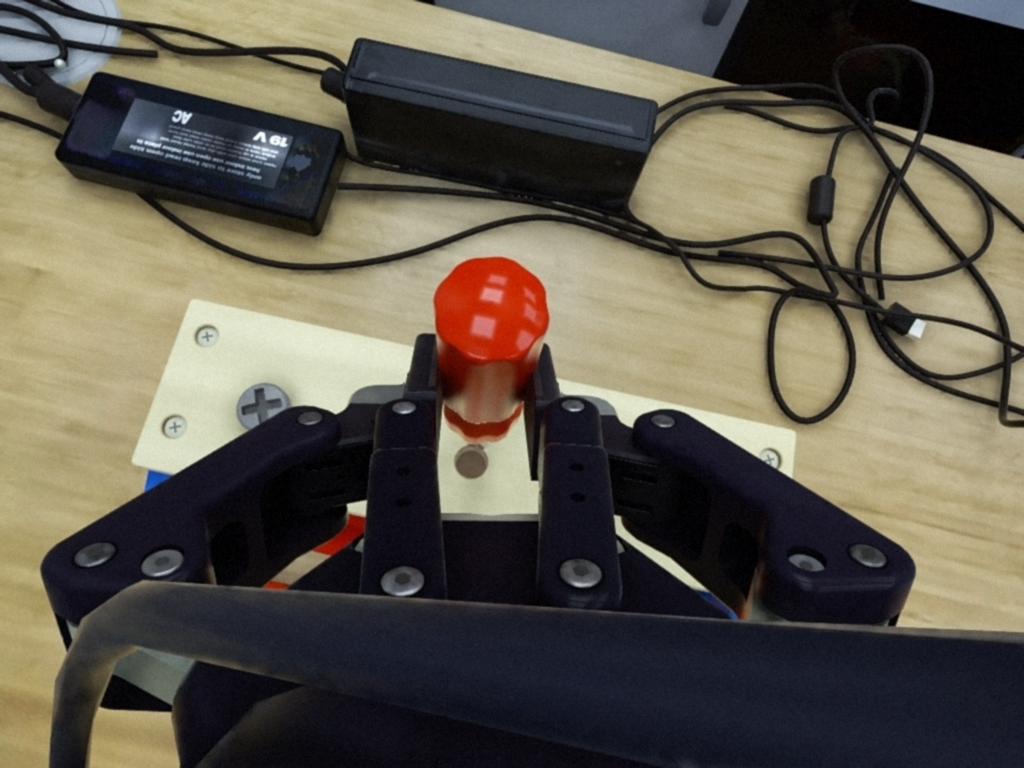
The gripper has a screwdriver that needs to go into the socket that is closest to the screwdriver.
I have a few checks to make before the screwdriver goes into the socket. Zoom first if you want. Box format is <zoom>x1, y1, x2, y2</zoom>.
<zoom>420, 380, 520, 480</zoom>
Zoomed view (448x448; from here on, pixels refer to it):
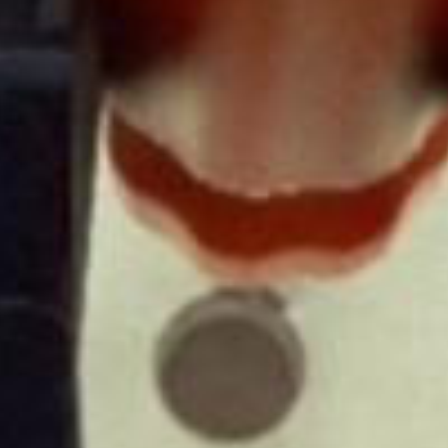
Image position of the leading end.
[259, 280]
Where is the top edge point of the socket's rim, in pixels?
[230, 297]
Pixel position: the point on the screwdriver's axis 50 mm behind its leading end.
[275, 125]
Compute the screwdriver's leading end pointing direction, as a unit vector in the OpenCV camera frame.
[-0.07, 0.30, 0.95]
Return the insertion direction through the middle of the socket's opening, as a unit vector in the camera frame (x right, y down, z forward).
[-0.07, 0.28, 0.96]
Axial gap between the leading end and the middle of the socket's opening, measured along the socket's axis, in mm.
Hard to tell when looking along the axis: roughly 0 to 6 mm. A look from the side would settle it.
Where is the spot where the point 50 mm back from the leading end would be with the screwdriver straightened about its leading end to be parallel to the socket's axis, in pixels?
[275, 138]
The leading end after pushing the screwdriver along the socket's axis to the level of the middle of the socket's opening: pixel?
[259, 285]
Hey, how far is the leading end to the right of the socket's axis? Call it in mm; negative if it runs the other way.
2.5
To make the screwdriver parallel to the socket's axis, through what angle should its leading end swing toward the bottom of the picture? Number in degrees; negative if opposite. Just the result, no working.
-1
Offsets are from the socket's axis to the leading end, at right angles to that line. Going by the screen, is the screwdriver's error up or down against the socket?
The error is up on the screen.
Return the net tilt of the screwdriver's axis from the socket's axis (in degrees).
1°
